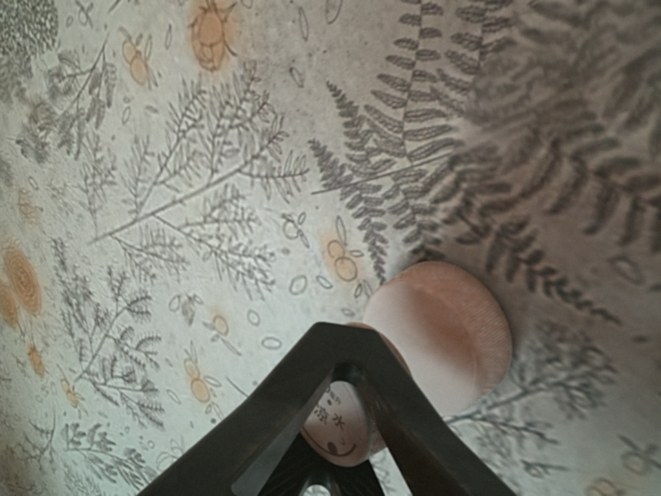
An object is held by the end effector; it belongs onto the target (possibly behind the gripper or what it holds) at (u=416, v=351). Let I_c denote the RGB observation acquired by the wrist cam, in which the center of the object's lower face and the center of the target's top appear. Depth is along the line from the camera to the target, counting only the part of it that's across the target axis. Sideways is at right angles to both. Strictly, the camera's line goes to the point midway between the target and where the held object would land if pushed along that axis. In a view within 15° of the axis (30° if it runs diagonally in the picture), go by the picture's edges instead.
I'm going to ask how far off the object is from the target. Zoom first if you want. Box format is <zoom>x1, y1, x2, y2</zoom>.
<zoom>240, 120, 610, 490</zoom>
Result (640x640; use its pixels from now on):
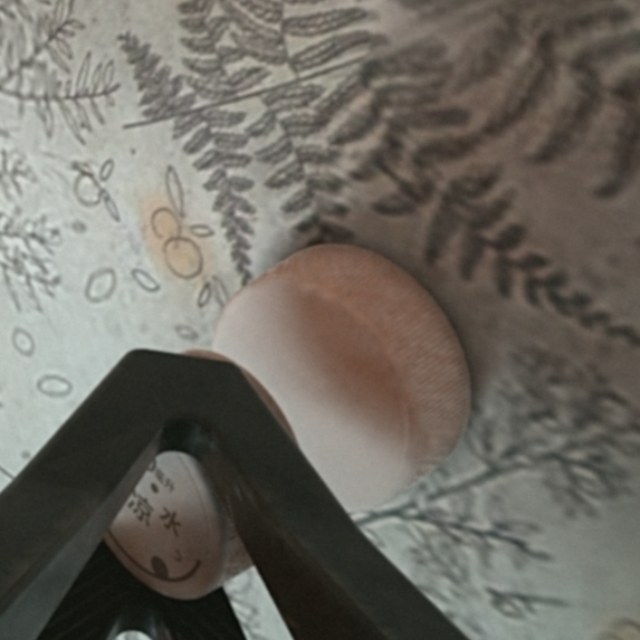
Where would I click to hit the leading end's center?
(226, 450)
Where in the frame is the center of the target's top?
(304, 399)
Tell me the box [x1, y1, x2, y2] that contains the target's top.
[208, 280, 413, 515]
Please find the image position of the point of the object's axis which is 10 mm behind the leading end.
(172, 481)
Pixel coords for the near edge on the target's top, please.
(383, 346)
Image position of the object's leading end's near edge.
(283, 411)
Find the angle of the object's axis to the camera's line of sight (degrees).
53
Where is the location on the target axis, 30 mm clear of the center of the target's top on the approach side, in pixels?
(169, 490)
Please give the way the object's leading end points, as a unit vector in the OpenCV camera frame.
[0.73, -0.29, 0.62]
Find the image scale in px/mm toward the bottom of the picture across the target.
6.8
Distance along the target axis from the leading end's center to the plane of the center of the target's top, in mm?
23.5 mm
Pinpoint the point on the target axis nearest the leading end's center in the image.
(201, 469)
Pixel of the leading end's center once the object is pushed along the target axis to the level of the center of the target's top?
(330, 380)
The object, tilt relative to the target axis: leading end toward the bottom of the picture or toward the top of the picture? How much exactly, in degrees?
3° down
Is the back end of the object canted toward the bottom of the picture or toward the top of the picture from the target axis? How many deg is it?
3° up
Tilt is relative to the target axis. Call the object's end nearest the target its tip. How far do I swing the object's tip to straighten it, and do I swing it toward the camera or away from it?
2°, away from the camera
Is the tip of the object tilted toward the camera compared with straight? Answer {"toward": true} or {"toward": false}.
{"toward": true}
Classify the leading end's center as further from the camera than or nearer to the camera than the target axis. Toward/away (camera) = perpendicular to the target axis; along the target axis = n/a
nearer
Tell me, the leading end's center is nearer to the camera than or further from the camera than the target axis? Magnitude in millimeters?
6.7 mm nearer
